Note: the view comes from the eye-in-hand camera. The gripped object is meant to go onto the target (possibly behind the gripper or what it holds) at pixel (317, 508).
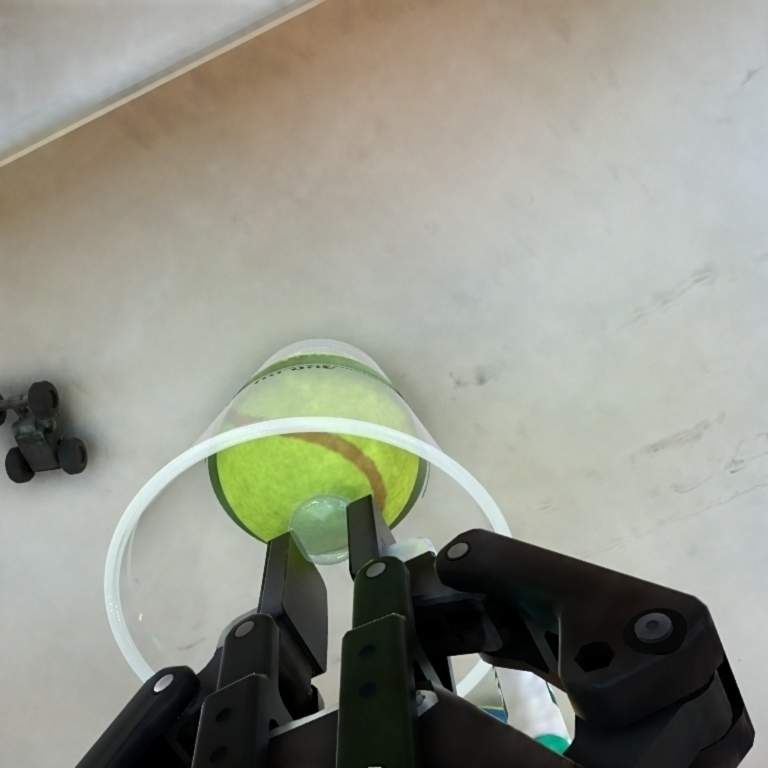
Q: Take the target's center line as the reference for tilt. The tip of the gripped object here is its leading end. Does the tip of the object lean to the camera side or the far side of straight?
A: It leans to the far side, by 7°.
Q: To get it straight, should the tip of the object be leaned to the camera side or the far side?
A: Lean it 7° to the camera side.
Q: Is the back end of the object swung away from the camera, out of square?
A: No
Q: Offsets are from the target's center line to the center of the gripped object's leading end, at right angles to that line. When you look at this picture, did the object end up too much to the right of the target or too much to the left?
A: right
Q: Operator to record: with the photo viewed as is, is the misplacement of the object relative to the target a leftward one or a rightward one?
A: Rightward
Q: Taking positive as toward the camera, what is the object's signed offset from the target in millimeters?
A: -1.7 mm
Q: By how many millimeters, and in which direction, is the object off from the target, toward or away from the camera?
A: 1.7 mm away from the camera
